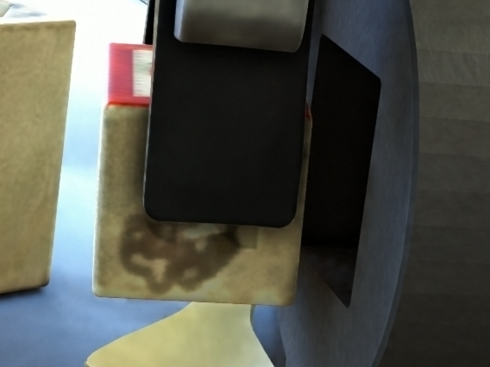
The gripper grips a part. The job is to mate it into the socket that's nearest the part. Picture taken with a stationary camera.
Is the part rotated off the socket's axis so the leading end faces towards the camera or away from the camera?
towards

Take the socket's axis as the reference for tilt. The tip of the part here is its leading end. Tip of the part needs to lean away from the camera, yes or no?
Yes

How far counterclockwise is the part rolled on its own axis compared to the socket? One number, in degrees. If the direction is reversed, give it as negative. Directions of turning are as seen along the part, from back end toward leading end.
-7

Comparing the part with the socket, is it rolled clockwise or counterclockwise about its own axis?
clockwise

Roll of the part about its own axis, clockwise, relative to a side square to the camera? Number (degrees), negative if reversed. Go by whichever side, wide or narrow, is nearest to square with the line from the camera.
22

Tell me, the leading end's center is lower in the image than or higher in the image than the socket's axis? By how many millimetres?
lower, 2.0 mm

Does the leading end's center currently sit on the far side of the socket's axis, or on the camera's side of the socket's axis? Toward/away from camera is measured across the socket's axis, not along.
far side

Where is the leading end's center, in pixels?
[297, 177]

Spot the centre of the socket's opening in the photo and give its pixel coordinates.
[334, 166]

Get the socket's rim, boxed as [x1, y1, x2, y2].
[292, 28, 382, 314]

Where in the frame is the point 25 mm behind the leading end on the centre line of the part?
[129, 168]

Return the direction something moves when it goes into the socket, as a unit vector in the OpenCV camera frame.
[0.95, 0.06, 0.30]

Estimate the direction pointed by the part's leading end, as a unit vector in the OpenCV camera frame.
[0.99, 0.06, 0.13]

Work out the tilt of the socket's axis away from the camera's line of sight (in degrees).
74°

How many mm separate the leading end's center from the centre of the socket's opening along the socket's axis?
4.4 mm

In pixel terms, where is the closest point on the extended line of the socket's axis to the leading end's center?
[306, 164]

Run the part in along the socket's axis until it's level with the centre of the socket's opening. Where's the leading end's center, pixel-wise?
[324, 179]

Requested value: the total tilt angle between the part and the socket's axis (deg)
10°
